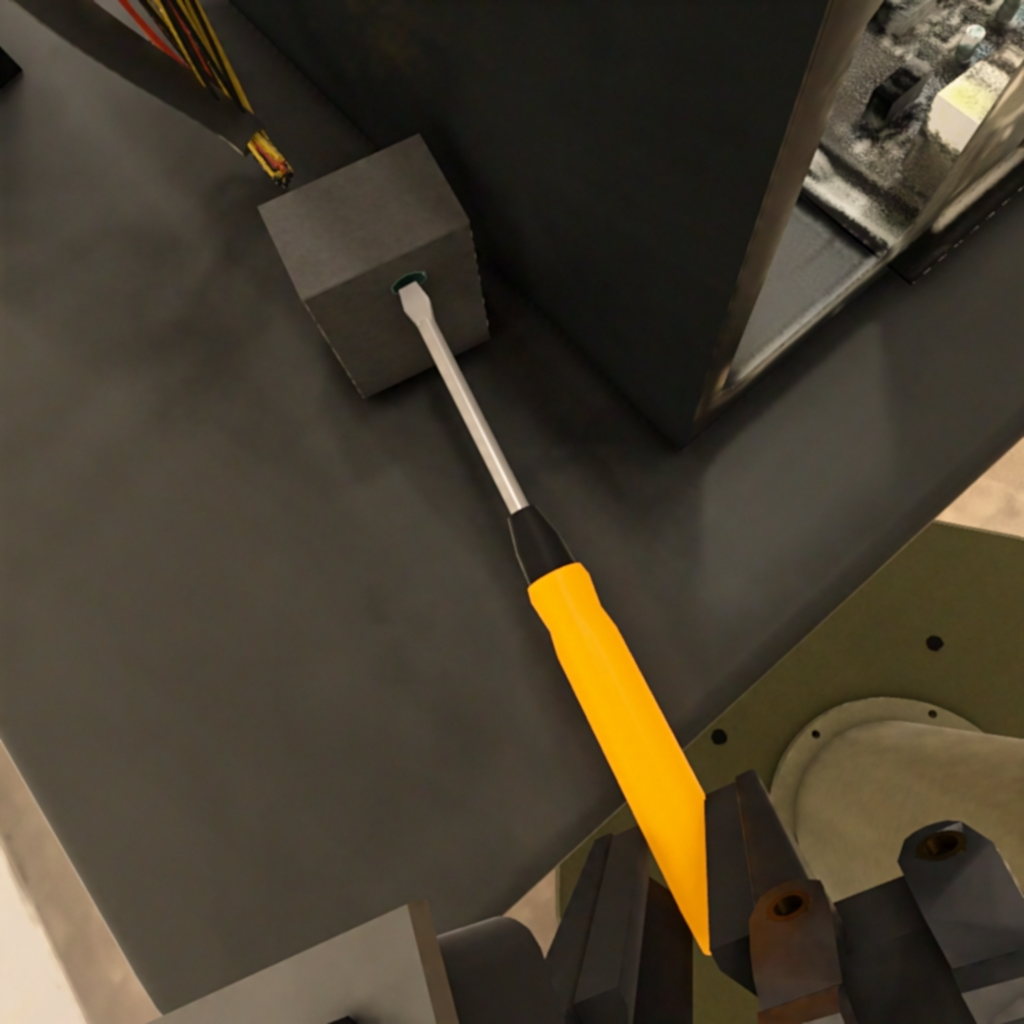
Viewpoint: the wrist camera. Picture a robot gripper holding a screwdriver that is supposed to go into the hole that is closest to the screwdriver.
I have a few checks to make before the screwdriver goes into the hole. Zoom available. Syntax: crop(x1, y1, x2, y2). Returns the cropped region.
crop(330, 250, 450, 370)
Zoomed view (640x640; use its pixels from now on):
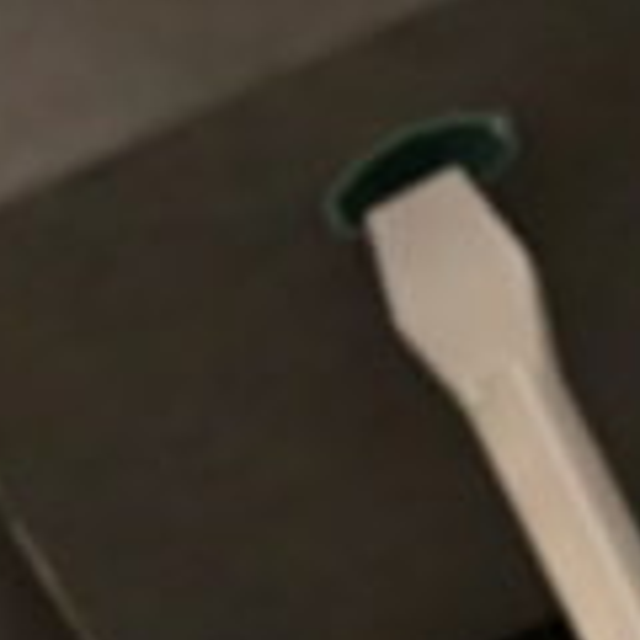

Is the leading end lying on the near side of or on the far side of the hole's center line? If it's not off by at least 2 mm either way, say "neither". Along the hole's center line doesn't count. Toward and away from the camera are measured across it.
neither
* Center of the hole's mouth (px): (421, 174)
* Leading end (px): (414, 195)
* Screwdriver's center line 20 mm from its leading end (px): (567, 498)
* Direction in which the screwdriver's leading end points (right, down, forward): [-0.43, -0.86, 0.29]
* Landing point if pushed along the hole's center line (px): (398, 166)
